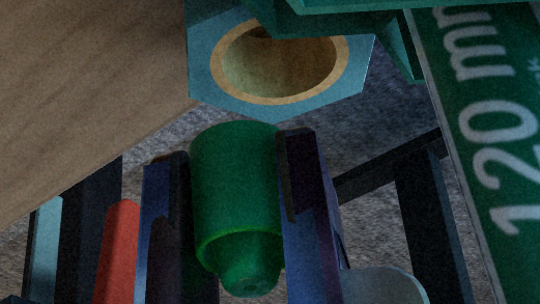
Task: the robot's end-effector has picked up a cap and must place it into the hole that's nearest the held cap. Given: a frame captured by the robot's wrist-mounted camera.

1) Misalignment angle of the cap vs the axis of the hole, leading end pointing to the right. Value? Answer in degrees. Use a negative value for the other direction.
0.1
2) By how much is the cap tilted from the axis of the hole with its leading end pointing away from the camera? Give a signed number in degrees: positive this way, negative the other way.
1.0
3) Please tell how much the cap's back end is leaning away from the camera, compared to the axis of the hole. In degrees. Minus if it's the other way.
-1.0
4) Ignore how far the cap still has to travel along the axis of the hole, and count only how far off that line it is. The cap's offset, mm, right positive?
-9 mm
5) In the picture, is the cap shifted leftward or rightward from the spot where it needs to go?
It's shifted leftward.
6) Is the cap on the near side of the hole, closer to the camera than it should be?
No
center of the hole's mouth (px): [279, 62]
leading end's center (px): [239, 151]
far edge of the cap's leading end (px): [244, 179]
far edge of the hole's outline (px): [281, 97]
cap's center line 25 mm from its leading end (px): [249, 278]
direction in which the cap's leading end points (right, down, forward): [-0.05, -0.77, 0.64]
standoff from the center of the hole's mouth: 14 mm
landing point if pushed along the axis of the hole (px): [235, 93]
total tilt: 1.0°
